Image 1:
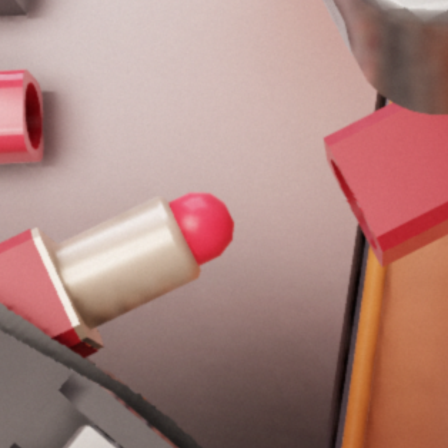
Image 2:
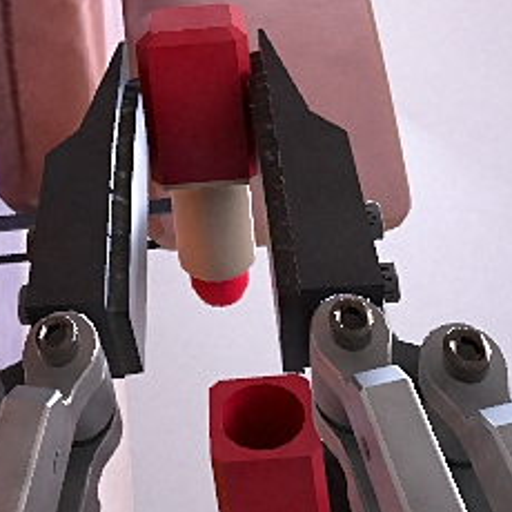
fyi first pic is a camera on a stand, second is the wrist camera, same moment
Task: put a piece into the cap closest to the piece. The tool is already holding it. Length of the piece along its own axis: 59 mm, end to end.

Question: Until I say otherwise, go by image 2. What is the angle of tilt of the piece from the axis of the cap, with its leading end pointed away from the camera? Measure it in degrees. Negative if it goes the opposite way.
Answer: -0.8
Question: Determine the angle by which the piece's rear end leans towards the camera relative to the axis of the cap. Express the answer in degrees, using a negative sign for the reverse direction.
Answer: -0.8
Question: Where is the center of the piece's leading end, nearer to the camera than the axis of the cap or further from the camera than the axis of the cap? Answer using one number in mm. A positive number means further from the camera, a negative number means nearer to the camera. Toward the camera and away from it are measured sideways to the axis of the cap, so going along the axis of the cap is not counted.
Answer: 10
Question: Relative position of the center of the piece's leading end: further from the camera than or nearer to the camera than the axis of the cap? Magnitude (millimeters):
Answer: 10 mm further
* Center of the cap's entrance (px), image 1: [353, 204]
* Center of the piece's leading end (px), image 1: [229, 212]
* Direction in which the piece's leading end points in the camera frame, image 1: [0.90, -0.43, -0.01]
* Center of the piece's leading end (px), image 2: [222, 299]
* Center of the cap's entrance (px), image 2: [262, 415]
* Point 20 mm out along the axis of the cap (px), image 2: [248, 322]
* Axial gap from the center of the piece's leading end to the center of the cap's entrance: 19 mm
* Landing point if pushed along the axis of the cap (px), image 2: [234, 382]
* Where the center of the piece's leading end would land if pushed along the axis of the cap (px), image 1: [329, 161]
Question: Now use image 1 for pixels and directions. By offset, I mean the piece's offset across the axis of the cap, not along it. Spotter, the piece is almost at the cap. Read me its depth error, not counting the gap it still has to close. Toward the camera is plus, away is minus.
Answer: -7 mm
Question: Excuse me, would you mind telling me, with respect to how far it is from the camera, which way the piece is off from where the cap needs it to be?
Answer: Too far from the camera
